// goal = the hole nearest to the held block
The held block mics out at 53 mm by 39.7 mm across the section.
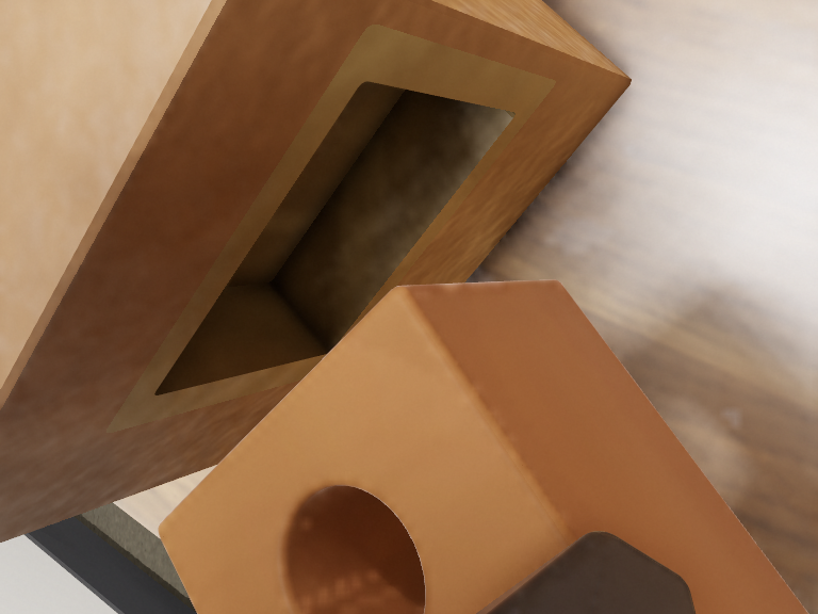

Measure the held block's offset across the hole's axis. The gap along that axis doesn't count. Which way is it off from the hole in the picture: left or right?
Left
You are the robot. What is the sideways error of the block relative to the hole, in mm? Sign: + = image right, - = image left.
-11.8 mm
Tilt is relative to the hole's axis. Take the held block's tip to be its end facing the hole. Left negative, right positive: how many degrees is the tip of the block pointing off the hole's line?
7.7°
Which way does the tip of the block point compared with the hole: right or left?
Right
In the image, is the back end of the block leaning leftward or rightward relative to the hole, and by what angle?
Leftward, 7.7°
